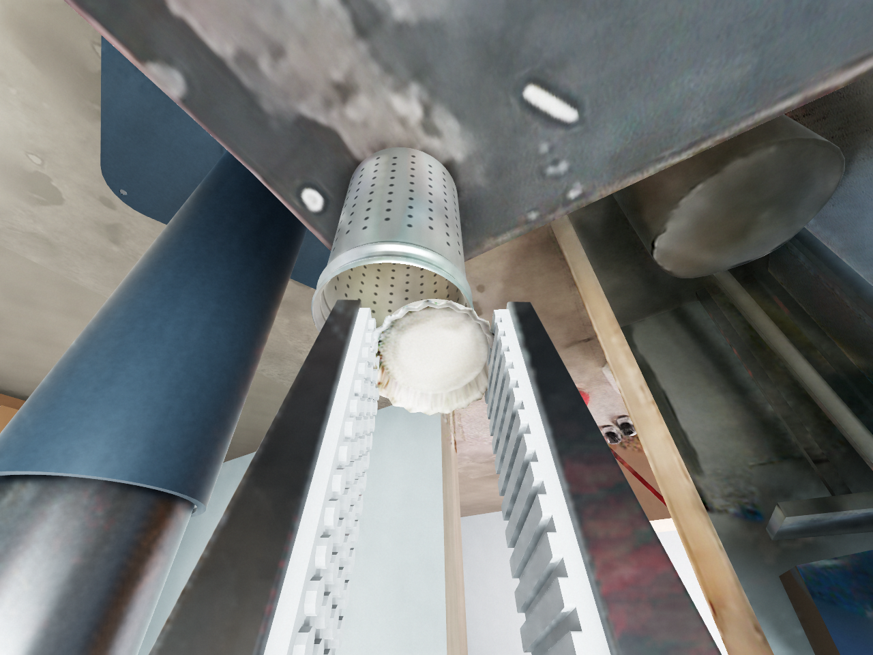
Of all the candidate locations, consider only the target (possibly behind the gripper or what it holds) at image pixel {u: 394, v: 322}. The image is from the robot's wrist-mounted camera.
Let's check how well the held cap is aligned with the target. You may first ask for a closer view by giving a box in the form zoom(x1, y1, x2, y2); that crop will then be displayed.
zoom(200, 110, 570, 480)
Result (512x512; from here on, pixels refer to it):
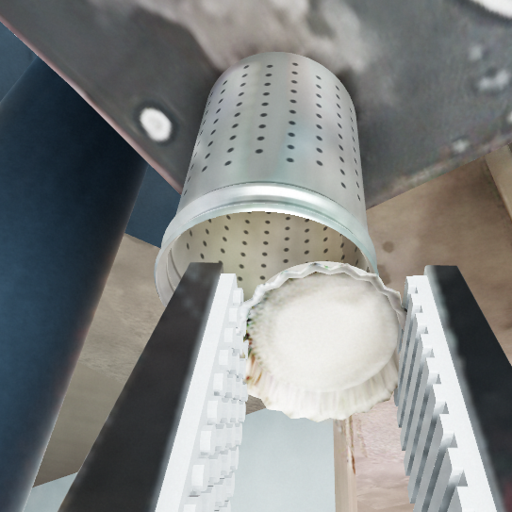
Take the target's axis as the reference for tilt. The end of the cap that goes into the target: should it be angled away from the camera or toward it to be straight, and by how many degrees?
Toward the camera, 20°
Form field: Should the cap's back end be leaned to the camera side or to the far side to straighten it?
The back end should be leaned 20° to the far side.
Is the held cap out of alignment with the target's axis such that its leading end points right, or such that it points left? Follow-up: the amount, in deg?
Right, 1°
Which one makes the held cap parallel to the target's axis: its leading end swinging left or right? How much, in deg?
Left, 1°
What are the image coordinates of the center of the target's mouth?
x=269, y=294
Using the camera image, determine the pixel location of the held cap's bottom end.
x=322, y=329
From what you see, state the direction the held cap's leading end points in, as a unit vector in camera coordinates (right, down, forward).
[-0.02, -0.52, 0.86]
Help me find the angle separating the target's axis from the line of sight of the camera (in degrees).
50°
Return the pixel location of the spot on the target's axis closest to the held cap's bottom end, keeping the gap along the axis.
x=266, y=329
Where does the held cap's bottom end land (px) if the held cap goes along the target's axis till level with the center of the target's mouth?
x=322, y=293
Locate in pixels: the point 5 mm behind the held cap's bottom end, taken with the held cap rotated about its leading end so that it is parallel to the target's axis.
x=323, y=355
